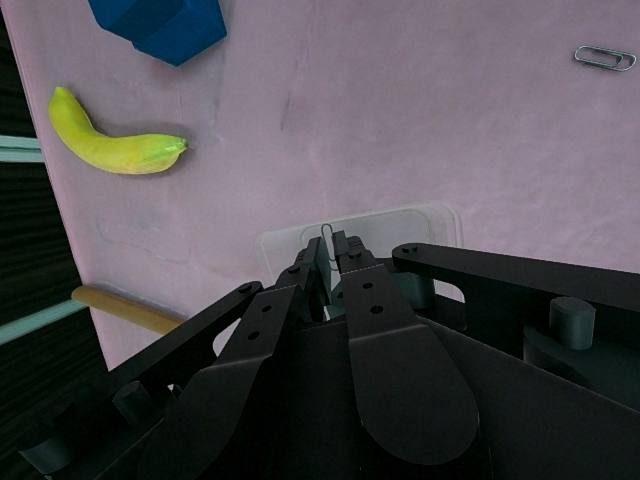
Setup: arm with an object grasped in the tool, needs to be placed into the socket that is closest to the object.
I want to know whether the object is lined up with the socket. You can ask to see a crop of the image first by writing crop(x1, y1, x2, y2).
crop(290, 220, 390, 320)
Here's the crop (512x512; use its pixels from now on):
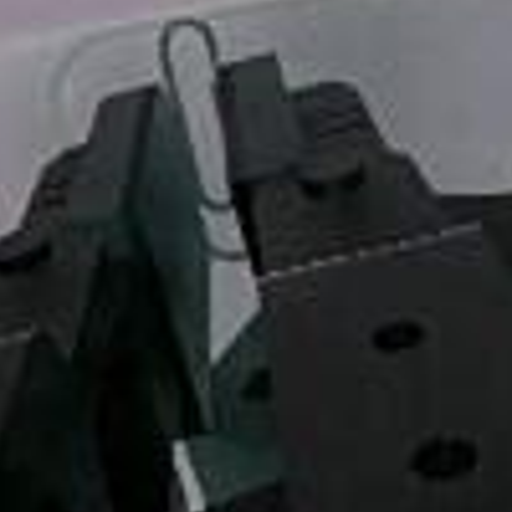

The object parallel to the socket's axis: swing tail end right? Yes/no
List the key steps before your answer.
Leading end at x=238, y=262
20 mm back along its center line: x=194, y=91
If it were straight, that would be at x=181, y=98
The difference has a component of 14.2 px right
At about 8.96 px/mm, that's 14.2 / 8.96 = 1.6 mm
Its tail end leans asin(1.6 / 20) = 5° that way, so its leading end points left
Answer: No

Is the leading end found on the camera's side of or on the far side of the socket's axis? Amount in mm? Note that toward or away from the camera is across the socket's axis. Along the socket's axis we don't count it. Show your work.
Leading end at x=238, y=262, socket at x=298, y=378
Gap along the axis ≈ 16.5 mm
Pushed straight in, it lands at x=282, y=389
Its miss has a component of 6.3 px towards the camera
Scale that way ≈ 4.01 px/mm
Offset = 6.3 / 4.01 = 1.6 mm
Answer: 1.6 mm to the camera's side

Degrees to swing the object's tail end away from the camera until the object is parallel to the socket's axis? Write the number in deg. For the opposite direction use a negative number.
-12

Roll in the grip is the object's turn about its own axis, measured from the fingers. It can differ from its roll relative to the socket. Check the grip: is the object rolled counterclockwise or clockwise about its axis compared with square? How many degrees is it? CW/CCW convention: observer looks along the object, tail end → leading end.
Can't tell exactly from this view: somewhere between 30 degrees clockwise and 5 degrees counterclockwise. I'd look again from closer, or from another side.

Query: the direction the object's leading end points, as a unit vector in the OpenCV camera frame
[0.25, 0.97, -0.01]

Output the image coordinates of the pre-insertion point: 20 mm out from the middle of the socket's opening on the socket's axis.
x=245, y=224

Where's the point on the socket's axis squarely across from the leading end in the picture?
x=254, y=251
